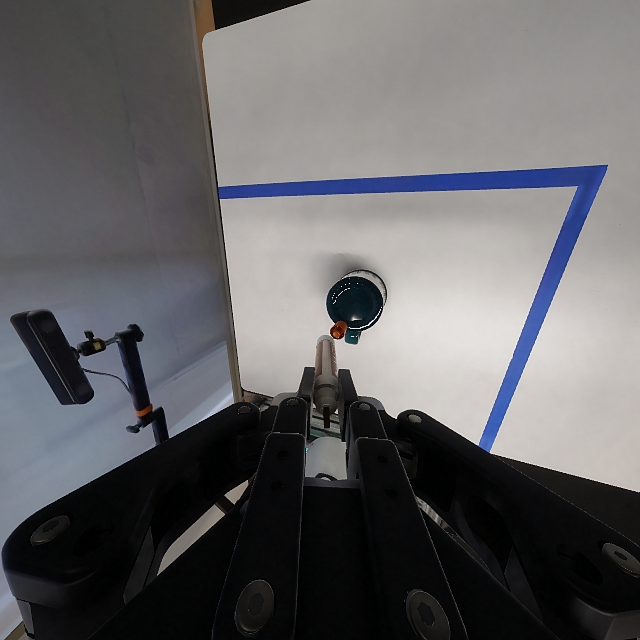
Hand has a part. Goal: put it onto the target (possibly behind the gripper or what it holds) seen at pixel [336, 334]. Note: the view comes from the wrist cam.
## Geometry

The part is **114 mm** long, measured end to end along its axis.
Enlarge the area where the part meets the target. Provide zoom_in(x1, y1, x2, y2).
zoom_in(260, 270, 360, 370)
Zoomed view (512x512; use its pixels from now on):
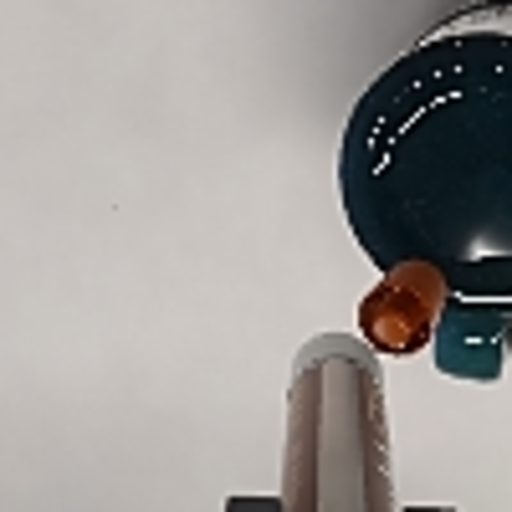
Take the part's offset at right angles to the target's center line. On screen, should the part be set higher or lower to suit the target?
lower
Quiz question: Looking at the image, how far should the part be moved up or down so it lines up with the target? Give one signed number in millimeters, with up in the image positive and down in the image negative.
-5.0 mm
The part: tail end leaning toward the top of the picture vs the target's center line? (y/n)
Yes
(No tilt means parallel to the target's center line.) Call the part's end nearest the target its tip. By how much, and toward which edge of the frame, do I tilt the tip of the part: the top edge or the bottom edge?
6° toward the top edge
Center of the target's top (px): (389, 329)
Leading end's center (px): (336, 375)
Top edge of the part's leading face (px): (336, 330)
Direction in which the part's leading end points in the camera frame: [0.02, -0.22, 0.97]
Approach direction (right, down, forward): [0.31, -0.31, 0.90]
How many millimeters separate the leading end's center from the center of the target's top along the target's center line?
Hard to tell at this size: roughly 19 to 44 mm. A closer look would settle it.
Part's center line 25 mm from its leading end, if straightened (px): (294, 433)
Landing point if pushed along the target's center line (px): (383, 307)
